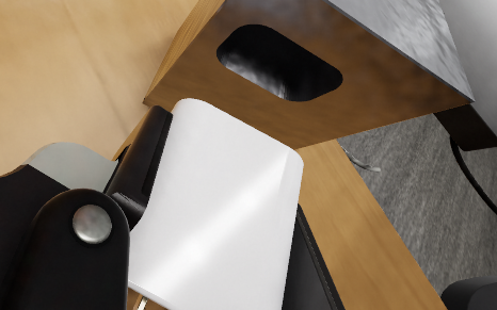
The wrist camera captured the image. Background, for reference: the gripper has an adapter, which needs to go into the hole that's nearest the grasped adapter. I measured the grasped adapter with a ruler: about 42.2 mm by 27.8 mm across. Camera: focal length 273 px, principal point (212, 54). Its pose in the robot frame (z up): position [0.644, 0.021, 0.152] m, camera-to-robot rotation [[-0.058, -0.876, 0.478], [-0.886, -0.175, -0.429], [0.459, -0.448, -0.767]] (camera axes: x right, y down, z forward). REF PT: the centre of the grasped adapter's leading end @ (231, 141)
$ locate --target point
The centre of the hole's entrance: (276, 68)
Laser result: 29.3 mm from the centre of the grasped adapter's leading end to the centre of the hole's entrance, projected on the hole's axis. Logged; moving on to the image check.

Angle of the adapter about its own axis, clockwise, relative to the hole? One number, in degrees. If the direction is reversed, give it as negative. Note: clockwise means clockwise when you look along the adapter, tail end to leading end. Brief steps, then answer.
Across its leading end, its midline runs from (173, 110) to (290, 173)
Matched to the hole, that would run from (177, 104) to (283, 176)
So it's rolled about 11° counterclockwise
Answer: -11
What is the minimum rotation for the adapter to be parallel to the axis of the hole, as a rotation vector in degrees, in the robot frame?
[-1, -3, 8]
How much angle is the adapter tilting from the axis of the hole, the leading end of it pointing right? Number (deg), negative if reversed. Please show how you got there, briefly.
Leading end at (231, 141)
30 mm back along its center line: (192, 248)
If it were straight, that would be at (204, 254)
The difference has a component of 12.2 px left
At about 4.08 px/mm, that's 12.2 / 4.08 = 3.0 mm
Its tail end leans asin(3.0 / 30) = 6° that way, so its leading end points right
Answer: 6
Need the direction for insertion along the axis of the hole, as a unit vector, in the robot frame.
[0.93, -0.36, 0.00]
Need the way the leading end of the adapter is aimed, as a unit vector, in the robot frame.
[0.87, -0.49, -0.05]
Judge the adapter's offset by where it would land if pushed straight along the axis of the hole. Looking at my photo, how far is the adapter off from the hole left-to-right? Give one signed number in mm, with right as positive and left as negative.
-9.9 mm
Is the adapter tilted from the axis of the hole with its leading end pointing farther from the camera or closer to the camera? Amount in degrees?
Farther, 7°
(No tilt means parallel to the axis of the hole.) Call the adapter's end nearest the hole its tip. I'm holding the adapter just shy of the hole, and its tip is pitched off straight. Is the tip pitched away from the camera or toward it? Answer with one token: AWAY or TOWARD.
AWAY
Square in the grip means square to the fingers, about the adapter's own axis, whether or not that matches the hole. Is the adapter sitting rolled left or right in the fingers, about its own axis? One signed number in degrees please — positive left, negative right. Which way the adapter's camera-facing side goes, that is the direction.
12
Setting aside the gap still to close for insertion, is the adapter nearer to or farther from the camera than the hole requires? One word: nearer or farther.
farther
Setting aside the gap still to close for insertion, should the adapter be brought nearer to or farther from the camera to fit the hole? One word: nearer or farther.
nearer
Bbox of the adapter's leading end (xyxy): [169, 97, 302, 179]
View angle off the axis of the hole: 52°
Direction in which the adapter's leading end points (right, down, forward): [0.36, -0.65, 0.66]
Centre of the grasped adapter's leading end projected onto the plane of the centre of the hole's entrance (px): (249, 69)
